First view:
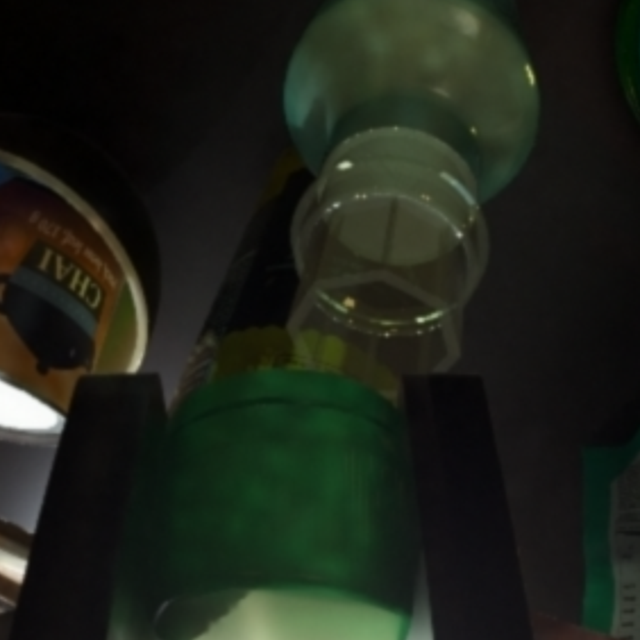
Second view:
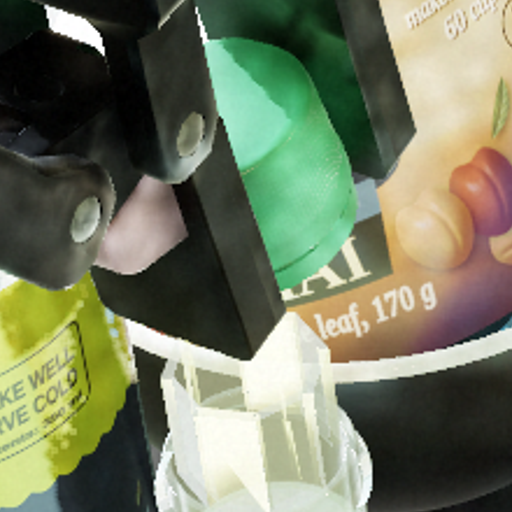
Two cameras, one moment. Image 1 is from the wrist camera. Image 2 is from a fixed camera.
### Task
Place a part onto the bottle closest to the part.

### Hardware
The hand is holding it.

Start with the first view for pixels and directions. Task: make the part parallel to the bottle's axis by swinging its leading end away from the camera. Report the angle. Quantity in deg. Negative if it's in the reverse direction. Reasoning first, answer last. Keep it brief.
If it were straight, the part would be seen about 51° from end-on
It's seen about 56° from end-on
Its back end leans 56 - 51 = 5° further from the camera, so its leading end points nearer to the camera
Final answer: 5
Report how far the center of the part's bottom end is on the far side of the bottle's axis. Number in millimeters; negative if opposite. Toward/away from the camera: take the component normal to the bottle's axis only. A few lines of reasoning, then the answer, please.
The first view: leading end at (287,446), bottle at (373,340)
The second view: leading end at (258,223), bottle at (244,363)
Let g be the gap along the axis, d the offset away from the first view's camera, and s the offset to the right in the first view
s ≈ -6.5 mm
In the first view it looks 11.8 mm out along the axis: 0.66 g + 0.75 d + 0.04 s = 11.8
In the second view it looks 4.3 mm across the axis (right is positive): -0.67 d - 0.74 s = 4.3
Solving: g = 17.4 mm, d = 0.8 mm
Final answer: 0.8
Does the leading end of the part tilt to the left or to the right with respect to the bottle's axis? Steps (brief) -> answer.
Leading end at (287,446)
10 mm back along its center line: (285,536)
If it were straight, that would be at (266,528)
The difference has a component of 19.8 px to the right
At about 10.88 px/mm, that's 19.8 / 10.88 = 1.8 mm
Its back end leans asin(1.8 / 10) = 10° that way, so its leading end points to the left
Final answer: left
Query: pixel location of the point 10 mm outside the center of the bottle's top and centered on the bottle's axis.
(362,402)
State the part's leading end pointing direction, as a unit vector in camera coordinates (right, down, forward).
[0.04, -0.83, 0.56]
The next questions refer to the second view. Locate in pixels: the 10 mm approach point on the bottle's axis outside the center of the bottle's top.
(234,302)
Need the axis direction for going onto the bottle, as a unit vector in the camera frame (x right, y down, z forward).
[0.09, 0.74, 0.67]
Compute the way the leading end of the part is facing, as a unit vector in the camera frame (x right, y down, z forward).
[0.27, 0.66, 0.71]
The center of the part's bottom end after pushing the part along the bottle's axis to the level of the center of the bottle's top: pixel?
(275,330)
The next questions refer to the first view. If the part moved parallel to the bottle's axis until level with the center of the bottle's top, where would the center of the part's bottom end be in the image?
(317,333)
